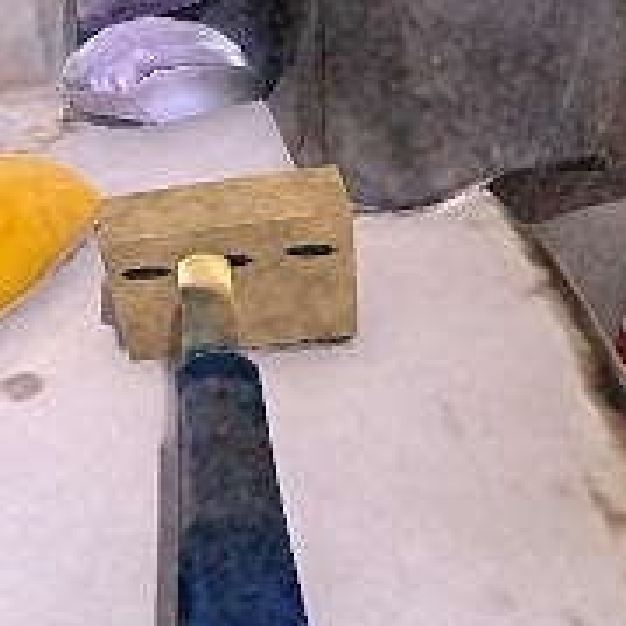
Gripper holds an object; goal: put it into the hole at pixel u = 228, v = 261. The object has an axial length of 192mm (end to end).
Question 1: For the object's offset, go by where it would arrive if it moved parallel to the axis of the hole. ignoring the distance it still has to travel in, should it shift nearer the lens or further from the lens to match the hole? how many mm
further from the lens, 14.3 mm
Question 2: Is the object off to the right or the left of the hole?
It's off to the left.
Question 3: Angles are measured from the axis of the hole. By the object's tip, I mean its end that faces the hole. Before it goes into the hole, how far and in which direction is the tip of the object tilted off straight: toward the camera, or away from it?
3° away from the camera
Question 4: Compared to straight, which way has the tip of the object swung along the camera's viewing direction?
Away from the camera
